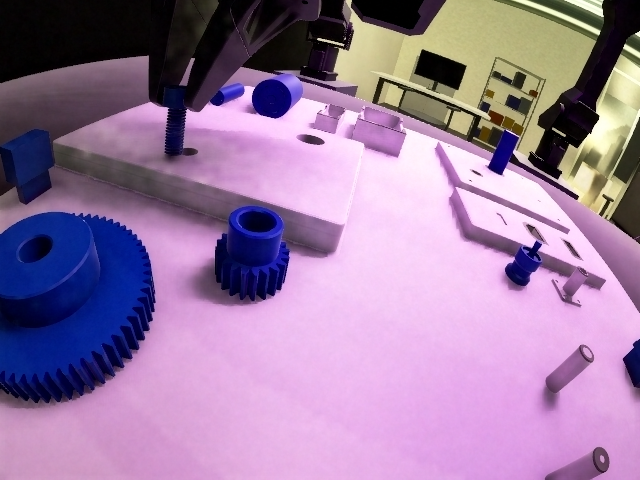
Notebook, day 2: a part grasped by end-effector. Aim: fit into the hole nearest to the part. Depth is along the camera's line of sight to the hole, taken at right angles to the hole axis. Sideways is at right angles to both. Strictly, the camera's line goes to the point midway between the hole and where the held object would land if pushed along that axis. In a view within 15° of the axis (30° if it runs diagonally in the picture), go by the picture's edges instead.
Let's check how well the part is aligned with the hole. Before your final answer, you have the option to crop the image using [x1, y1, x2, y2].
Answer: [120, 80, 230, 190]
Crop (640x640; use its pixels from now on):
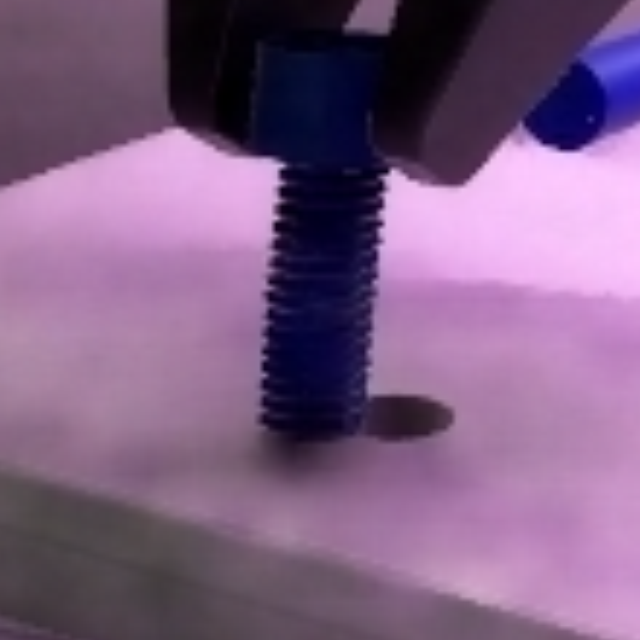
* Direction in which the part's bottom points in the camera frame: [-0.24, 0.83, 0.51]
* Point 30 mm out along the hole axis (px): [425, 31]
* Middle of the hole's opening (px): [396, 415]
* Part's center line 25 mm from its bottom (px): [344, 88]
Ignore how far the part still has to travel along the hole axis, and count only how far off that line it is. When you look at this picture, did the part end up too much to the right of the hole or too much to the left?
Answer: left
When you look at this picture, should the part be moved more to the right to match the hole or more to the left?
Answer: right
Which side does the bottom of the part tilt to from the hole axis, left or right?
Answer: Left
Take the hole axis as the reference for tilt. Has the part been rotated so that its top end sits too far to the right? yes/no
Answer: yes
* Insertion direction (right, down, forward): [-0.23, 0.79, 0.57]
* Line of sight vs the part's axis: 71 deg
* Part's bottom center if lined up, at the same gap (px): [396, 395]
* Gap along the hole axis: 1.7 mm
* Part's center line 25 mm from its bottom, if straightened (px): [328, 91]
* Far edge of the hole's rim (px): [395, 393]
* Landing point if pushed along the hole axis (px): [311, 445]
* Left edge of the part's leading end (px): [257, 423]
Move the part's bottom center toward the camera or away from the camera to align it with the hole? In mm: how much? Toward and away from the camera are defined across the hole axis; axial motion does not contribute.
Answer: Away, 5.7 mm
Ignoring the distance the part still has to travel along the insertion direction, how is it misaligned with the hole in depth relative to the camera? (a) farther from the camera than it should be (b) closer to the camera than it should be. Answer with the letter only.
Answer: b
